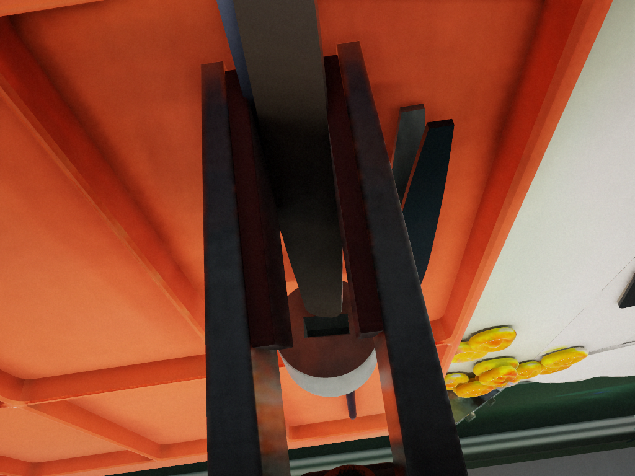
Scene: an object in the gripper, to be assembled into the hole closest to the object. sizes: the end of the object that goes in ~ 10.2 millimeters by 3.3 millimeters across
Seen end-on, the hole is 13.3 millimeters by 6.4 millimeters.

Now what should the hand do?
Twist the object 11° anticlockwise, as seen from its rear end. Then slide it straight in.

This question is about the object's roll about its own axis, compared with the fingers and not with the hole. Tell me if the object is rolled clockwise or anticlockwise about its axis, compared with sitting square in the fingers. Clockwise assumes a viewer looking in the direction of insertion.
clockwise

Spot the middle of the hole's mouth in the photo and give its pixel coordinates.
[326, 325]

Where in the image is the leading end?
[325, 311]

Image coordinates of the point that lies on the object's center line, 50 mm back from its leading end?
[303, 200]

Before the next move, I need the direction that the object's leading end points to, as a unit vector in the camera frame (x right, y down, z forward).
[0.09, 0.55, 0.83]

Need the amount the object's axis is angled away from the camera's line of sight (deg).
25°

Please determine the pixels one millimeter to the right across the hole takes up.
3.4

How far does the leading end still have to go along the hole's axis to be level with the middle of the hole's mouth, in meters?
0.0098 m

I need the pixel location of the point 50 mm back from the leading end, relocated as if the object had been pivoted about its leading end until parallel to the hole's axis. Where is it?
[305, 202]

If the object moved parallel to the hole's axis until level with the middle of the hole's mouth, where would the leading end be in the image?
[327, 325]
